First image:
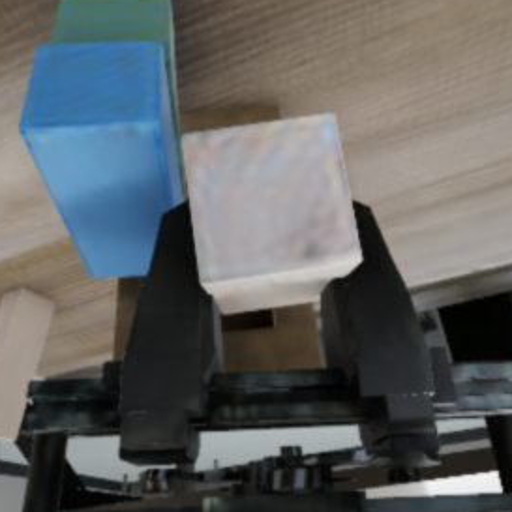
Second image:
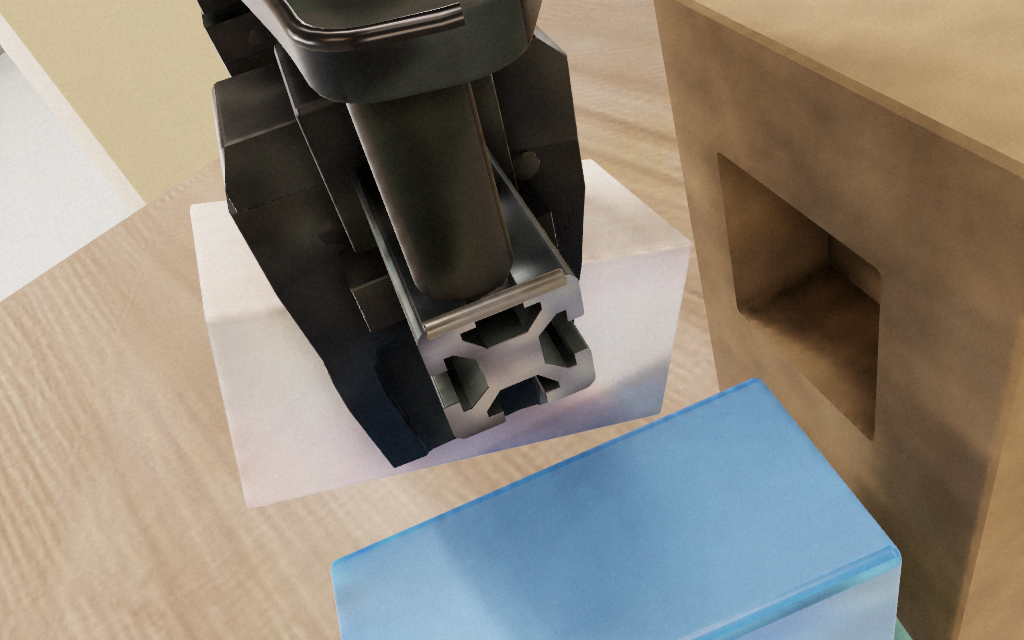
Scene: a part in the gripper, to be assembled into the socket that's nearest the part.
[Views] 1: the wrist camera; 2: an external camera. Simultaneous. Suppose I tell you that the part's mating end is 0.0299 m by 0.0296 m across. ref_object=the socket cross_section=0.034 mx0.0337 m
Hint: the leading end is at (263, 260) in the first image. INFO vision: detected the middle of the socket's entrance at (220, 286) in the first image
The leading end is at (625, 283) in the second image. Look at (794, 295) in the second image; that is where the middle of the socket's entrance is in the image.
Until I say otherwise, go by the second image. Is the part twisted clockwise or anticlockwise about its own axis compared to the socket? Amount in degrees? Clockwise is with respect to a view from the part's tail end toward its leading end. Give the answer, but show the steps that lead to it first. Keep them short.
Across its leading end, its midline runs from (615, 360) to (638, 195)
Matched to the socket, that would run from (613, 358) to (640, 196)
So it's rolled about 2° anticlockwise
Answer: anticlockwise, 2°
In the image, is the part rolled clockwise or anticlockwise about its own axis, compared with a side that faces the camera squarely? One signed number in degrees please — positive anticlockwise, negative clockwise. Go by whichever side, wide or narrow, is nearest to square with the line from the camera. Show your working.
Across its leading end, its midline runs from (615, 360) to (638, 195)
Square to the camera, that would run from (643, 377) to (608, 188)
So it's rolled about 35° clockwise
Answer: -35
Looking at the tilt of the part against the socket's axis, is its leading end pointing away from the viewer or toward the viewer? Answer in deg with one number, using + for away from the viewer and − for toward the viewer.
16
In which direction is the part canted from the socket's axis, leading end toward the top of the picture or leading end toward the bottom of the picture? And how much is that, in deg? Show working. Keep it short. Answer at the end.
Leading end at (625, 283)
50 mm back along its center line: (294, 345)
If it were straight, that would be at (329, 432)
The difference has a component of 83.2 px toward the top of the picture
At about 7.08 px/mm, that's 83.2 / 7.08 = 11.8 mm
Its tail end leans asin(11.8 / 50) = 14° that way, so its leading end points toward the bottom of the picture
Answer: down, 14°
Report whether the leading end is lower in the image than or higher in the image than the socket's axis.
higher
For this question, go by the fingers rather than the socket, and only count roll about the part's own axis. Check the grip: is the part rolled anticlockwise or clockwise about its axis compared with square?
anticlockwise
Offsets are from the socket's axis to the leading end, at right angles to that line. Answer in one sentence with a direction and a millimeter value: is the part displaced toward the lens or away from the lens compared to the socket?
It is displaced 8.0 mm away from the lens.
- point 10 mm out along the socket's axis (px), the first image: (217, 271)
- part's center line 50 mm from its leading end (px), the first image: (261, 213)
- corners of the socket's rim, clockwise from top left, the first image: (170, 250), (265, 240), (276, 326), (170, 337)
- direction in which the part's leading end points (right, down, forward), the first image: [0.02, 0.19, 0.98]
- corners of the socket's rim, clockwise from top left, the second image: (716, 150), (881, 271), (873, 444), (737, 311)
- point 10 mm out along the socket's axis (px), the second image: (734, 326)
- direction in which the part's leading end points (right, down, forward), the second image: [0.93, -0.18, 0.33]
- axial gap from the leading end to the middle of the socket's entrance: 19.1 mm
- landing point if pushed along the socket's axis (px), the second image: (733, 228)
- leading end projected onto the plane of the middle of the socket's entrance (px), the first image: (265, 290)
